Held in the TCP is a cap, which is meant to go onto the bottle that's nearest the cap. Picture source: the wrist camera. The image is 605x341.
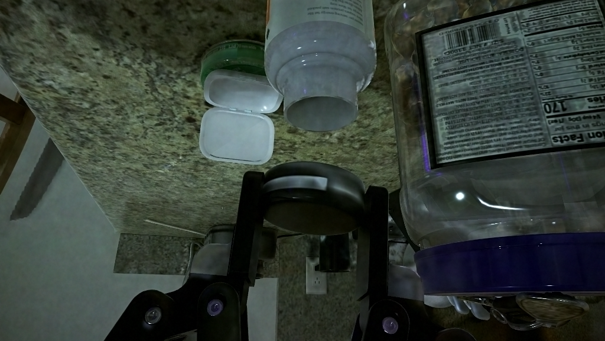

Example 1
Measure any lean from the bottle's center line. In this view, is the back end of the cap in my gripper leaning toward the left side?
Yes
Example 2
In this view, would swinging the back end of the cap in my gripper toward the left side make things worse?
Yes
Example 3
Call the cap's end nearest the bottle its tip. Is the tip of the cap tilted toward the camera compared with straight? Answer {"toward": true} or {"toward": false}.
{"toward": false}
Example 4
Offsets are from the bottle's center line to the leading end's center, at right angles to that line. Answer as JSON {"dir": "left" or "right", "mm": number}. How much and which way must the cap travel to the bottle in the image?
{"dir": "right", "mm": 3.1}
